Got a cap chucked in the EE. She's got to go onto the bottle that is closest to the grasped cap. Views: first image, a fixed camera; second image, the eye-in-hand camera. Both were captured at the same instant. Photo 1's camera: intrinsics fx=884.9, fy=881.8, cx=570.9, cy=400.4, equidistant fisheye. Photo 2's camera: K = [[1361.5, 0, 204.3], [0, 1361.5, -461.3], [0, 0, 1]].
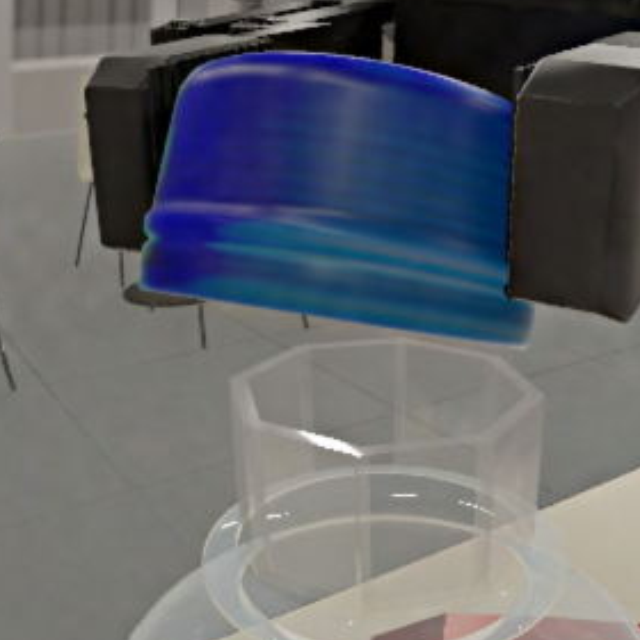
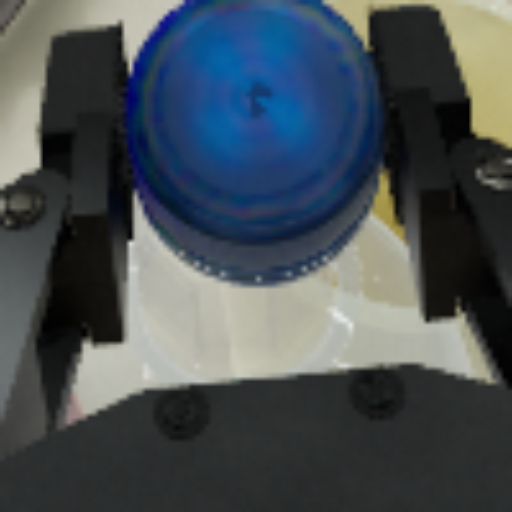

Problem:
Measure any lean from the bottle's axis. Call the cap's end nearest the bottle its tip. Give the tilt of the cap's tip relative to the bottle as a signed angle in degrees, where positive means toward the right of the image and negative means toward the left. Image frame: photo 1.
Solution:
-9°
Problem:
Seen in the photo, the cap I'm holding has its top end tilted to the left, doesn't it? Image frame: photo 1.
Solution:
No
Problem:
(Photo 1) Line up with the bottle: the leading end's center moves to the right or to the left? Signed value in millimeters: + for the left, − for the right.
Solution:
-4.1
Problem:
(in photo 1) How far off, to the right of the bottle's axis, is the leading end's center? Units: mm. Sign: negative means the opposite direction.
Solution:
-4.1
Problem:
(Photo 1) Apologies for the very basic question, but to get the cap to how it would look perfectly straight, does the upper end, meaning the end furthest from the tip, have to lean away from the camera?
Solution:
No
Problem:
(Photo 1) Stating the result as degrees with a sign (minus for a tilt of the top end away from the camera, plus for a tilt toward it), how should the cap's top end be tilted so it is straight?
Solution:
+17°
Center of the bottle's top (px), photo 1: [383, 386]
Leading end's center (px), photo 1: [332, 318]
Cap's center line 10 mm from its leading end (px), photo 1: [354, 194]
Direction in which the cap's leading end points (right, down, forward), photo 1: [-0.16, 0.99, 0.05]
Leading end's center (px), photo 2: [255, 152]
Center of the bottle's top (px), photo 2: [231, 201]
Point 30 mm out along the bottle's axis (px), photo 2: [217, 29]
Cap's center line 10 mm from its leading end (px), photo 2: [254, 121]
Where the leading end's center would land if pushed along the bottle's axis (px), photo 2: [257, 183]
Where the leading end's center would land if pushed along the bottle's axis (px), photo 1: [332, 388]
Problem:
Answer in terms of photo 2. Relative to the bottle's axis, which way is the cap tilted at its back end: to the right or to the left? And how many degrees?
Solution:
0°
